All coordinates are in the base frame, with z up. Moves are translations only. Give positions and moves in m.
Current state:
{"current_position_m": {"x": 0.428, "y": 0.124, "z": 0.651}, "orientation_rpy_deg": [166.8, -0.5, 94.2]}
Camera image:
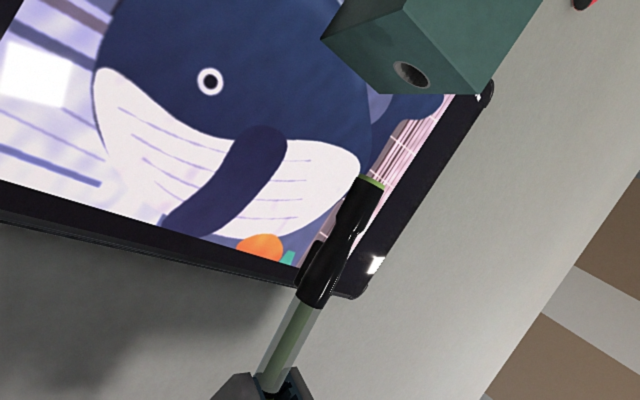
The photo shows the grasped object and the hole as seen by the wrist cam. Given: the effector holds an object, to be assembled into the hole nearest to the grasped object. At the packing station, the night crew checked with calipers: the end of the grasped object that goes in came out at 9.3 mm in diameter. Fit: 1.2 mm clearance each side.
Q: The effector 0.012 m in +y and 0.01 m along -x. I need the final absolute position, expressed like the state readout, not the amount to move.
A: {"x": 0.418, "y": 0.136, "z": 0.651}
